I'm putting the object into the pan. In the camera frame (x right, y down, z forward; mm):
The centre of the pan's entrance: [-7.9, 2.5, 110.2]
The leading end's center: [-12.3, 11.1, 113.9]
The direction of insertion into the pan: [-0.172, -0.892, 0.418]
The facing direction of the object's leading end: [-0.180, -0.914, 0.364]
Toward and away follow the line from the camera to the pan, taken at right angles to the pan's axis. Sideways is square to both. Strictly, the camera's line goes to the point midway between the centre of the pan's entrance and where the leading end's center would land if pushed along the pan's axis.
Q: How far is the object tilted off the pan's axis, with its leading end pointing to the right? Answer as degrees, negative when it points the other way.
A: -1
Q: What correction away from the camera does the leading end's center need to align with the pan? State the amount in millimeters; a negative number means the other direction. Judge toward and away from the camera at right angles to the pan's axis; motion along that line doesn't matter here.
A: -7.1
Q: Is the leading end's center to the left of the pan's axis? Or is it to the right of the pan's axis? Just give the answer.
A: Left
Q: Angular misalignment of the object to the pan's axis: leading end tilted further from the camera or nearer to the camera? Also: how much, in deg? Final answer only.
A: 3° nearer
